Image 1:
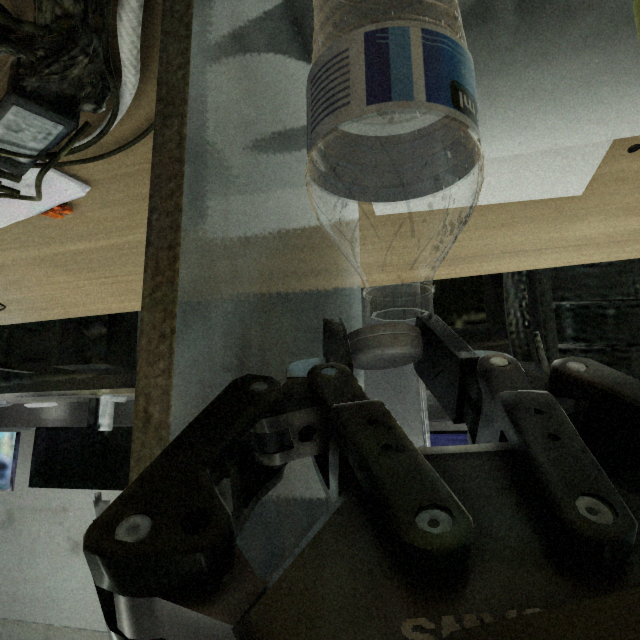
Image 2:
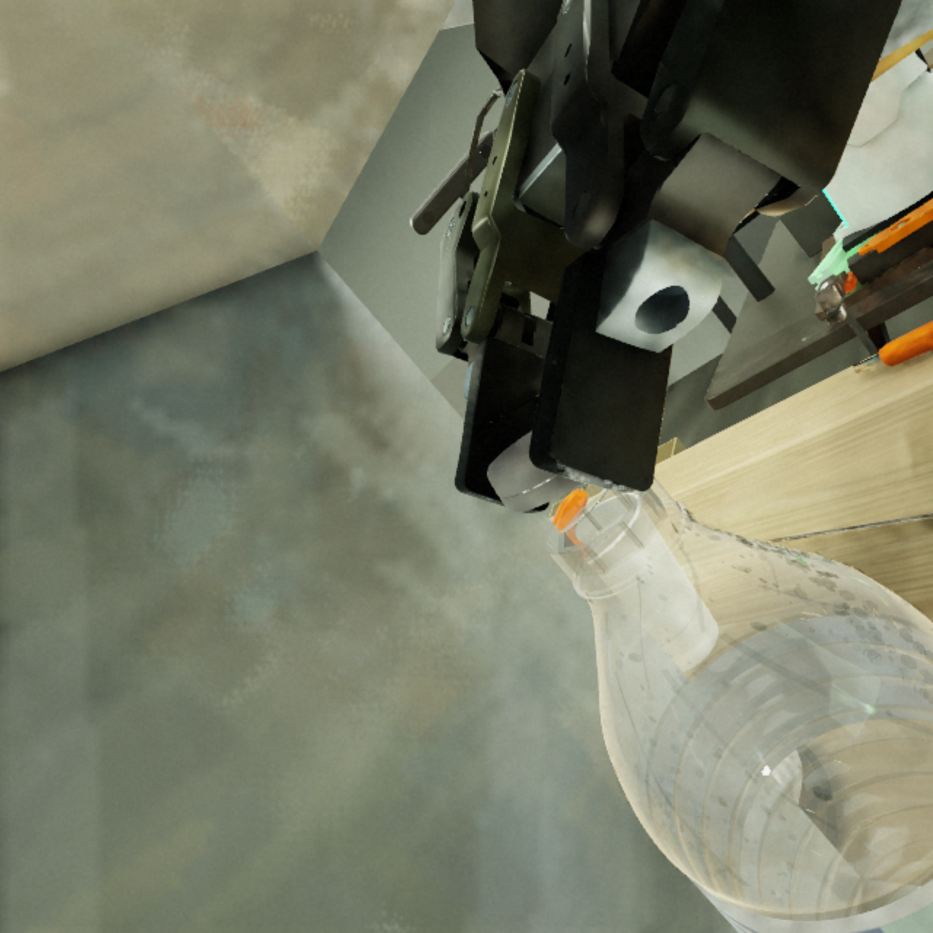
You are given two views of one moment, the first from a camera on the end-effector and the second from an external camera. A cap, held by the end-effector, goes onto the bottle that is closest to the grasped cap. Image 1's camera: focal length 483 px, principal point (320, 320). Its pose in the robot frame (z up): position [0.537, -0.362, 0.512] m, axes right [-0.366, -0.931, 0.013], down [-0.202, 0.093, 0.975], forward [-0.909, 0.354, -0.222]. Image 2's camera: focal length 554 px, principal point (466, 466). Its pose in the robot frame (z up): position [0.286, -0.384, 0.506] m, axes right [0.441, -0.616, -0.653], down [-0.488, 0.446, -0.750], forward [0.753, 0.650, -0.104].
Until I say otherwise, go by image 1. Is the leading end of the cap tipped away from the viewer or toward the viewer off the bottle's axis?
away
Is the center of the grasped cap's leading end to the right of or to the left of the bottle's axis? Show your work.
Leading end at (381, 335), bottle at (399, 314)
Gap along the axis ≈ 8.2 mm
Pushed straight on, it lands at (380, 312)
Its miss has a component of 18.5 px to the left
Scale that way ≈ 2.86 px/mm
Offset = 18.5 / 2.86 = 6.5 mm
=> left
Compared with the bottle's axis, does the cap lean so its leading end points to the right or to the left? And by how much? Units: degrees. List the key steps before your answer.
Leading end at (381, 335)
10 mm back along its center line: (385, 363)
If it were straight, that would be at (382, 363)
The difference has a component of 2.6 px to the right
At about 2.97 px/mm, that's 2.6 / 2.97 = 0.9 mm
Its tail end leans asin(0.9 / 10) = 5° that way, so its leading end points to the left
=> left, 5°
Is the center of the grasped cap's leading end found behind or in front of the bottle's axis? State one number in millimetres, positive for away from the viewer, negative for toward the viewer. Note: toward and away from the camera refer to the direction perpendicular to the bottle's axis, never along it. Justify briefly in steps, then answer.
Image 1: leading end at (381, 335), bottle at (399, 314)
Image 2: leading end at (563, 475), bottle at (599, 514)
Let g be the gap along the axis, d the offset away from image 1's camera, and s the offset to the right in image 1
s ≈ -6.5 mm
In image 1 it looks 6.6 mm out along the axis: 0.97 g + 0.23 d = 6.6
In image 2 it looks -0.4 mm across the axis (right is positive): -0.72 d + 0.69 s = -0.4
Solving: g = 8.1 mm, d = -5.7 mm
=> -5.7
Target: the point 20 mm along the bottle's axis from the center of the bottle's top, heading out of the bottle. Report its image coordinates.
(402, 370)
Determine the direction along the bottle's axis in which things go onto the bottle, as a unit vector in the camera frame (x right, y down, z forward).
[-0.01, -0.97, 0.22]
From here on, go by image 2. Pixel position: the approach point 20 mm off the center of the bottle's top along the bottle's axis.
(531, 433)
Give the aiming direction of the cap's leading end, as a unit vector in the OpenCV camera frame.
[0.55, 0.83, 0.12]
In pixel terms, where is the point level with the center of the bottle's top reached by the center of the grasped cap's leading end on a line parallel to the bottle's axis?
(589, 505)
